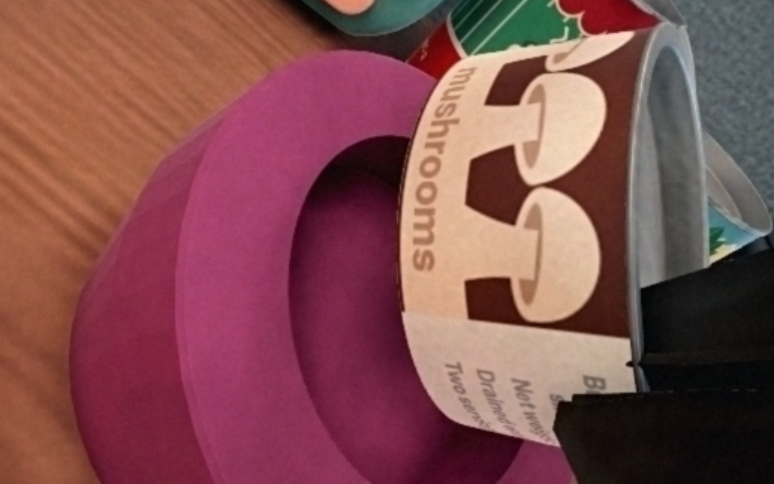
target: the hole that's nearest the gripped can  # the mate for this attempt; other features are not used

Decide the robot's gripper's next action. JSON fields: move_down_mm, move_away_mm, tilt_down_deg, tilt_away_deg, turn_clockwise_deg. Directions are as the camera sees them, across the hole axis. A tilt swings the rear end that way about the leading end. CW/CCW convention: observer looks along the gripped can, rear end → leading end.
{"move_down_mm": 9.9, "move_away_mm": -5.7, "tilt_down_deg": -15, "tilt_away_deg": -10, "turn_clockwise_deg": 0}

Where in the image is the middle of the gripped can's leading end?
[488, 237]

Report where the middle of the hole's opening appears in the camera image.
[434, 305]

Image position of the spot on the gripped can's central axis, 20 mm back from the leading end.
[601, 239]

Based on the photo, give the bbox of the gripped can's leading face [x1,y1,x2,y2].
[393, 57, 548, 425]

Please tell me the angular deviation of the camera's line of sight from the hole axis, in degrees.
50°

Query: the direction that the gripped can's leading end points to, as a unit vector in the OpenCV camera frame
[-0.81, 0.03, 0.59]

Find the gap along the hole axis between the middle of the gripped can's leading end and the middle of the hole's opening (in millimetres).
12 mm

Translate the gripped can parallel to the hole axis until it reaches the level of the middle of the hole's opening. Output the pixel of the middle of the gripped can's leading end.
[439, 250]
